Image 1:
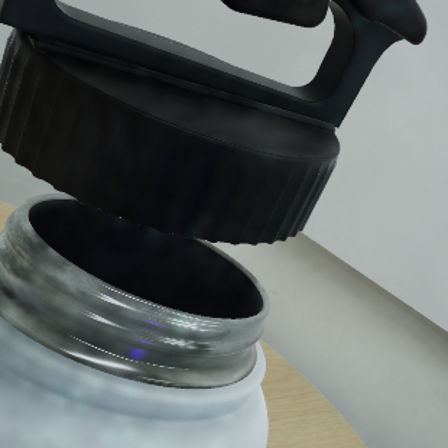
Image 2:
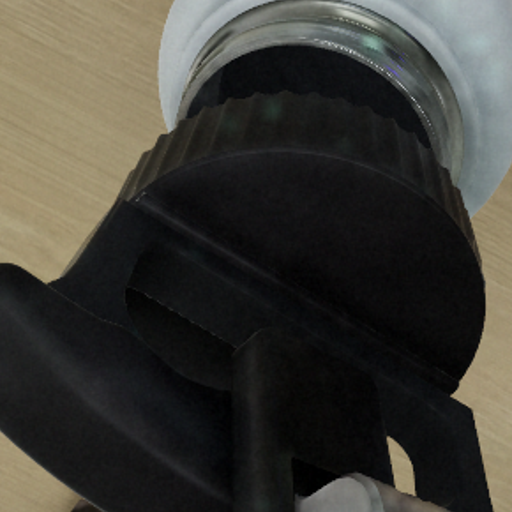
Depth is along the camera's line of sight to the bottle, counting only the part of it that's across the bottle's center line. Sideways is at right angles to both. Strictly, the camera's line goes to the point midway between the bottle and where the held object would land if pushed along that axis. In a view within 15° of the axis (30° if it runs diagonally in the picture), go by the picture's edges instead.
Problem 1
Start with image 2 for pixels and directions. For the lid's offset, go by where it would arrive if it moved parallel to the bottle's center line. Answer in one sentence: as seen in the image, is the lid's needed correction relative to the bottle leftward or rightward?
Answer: Its needed correction is leftward.
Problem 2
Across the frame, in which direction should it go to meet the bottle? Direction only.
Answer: left
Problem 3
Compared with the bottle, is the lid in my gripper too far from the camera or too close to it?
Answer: It's too far from the camera.
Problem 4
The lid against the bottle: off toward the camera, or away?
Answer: away
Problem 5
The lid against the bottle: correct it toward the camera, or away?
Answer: toward the camera
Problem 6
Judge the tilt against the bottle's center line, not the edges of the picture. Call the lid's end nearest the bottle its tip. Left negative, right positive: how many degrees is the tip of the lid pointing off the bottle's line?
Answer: -11°
